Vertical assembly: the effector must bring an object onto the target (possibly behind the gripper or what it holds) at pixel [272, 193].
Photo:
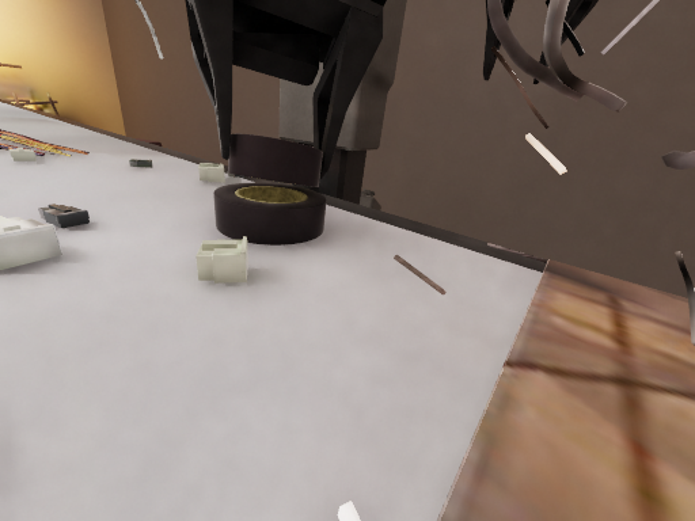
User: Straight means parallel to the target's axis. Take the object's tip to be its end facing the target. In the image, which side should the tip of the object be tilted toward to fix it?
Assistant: Right
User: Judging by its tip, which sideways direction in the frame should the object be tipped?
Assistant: Right
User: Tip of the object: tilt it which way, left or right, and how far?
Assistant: 4° to the right
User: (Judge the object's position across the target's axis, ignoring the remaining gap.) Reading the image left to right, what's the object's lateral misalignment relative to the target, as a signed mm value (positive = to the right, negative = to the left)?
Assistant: +1.2 mm
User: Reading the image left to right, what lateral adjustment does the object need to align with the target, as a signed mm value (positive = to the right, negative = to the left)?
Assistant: -1.2 mm
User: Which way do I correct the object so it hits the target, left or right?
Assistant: left
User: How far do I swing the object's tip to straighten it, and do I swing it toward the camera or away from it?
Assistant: 10°, away from the camera
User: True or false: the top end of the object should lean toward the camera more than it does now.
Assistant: True
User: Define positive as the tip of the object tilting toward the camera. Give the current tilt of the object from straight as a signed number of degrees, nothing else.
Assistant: 10
